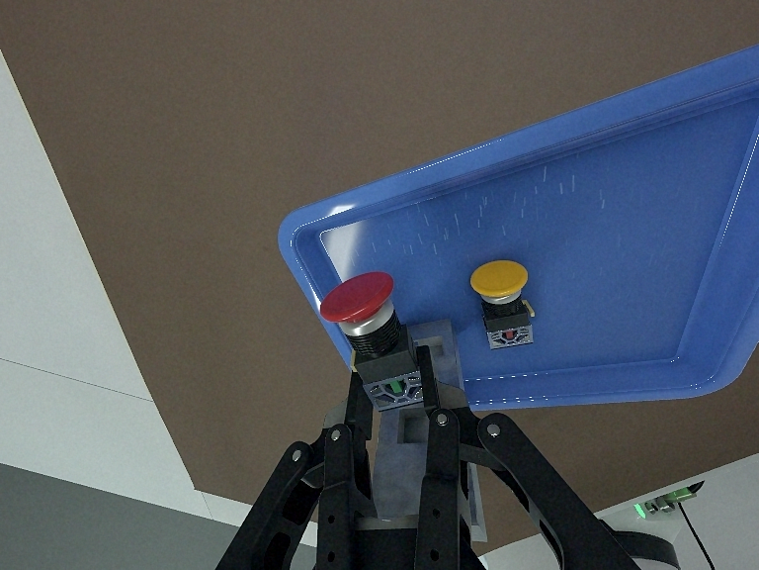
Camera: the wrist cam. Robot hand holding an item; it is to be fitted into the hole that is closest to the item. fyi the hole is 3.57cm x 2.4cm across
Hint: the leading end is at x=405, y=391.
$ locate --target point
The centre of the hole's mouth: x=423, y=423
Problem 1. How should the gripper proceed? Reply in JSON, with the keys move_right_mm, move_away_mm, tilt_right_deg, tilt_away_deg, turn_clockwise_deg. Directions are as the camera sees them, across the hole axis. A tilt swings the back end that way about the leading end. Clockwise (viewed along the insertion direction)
{"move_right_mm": 0.2, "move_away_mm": -2.8, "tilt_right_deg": -1, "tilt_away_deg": -3, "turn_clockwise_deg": 8}

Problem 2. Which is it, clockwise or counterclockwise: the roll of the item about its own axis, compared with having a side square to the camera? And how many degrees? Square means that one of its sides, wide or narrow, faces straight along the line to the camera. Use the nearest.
Clockwise, 19 degrees

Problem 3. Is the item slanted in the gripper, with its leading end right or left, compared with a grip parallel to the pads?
Right

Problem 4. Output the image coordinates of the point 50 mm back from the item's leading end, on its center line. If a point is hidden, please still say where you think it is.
x=374, y=331

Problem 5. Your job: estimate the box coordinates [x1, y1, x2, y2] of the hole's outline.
[396, 404, 451, 444]

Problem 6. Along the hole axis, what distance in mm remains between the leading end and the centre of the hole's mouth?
33.1 mm

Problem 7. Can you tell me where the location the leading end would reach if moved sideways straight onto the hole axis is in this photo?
x=407, y=394

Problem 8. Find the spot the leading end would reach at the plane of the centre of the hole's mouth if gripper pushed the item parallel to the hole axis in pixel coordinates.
x=421, y=420

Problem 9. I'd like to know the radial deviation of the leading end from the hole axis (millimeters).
2.8 mm
